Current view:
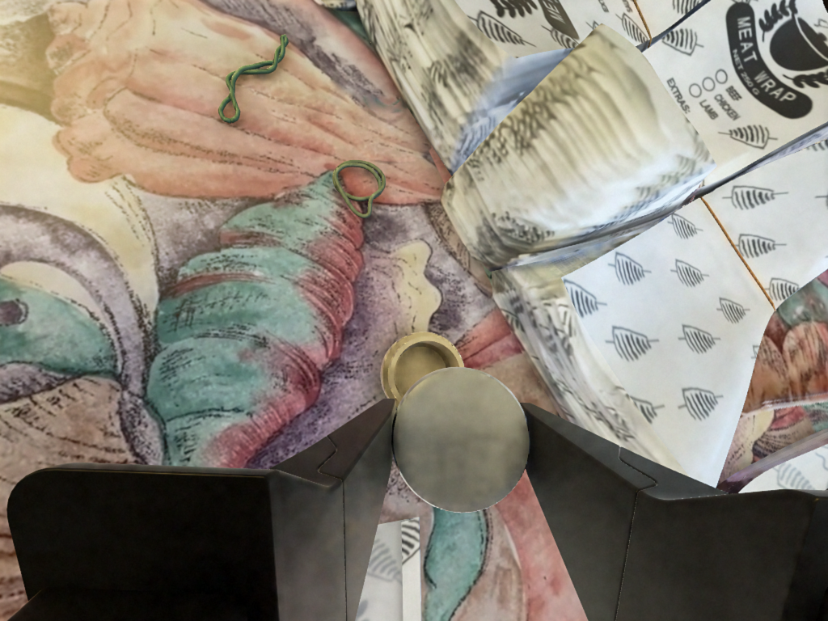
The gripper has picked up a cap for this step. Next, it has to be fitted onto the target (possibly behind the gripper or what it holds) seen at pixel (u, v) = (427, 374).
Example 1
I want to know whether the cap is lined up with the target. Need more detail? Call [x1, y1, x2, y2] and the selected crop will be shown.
[320, 310, 570, 560]
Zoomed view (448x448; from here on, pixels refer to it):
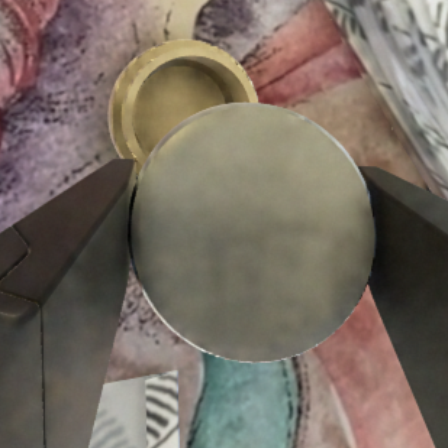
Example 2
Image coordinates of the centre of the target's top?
(192, 116)
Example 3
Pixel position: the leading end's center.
(246, 219)
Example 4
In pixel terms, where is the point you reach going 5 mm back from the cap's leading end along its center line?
(249, 225)
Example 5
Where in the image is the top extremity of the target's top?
(192, 46)
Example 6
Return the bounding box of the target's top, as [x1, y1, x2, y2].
[123, 47, 259, 188]
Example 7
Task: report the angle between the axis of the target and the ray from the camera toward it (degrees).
12
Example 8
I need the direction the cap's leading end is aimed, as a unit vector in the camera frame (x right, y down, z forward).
[0.02, 0.17, 0.99]
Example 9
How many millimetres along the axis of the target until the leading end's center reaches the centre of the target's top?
Can't tell exactly from nearly end-on: about 27 to 42 mm. A look from the side would settle it.
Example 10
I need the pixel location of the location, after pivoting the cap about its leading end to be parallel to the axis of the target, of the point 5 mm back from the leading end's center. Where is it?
(255, 225)
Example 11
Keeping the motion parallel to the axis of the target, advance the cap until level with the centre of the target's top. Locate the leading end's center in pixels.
(195, 183)
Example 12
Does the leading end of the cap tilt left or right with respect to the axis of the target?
right
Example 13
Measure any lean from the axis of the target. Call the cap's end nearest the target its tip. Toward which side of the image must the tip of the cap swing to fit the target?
Left
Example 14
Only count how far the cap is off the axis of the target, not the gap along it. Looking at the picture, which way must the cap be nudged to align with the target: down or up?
Up
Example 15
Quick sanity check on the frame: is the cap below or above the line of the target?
Below
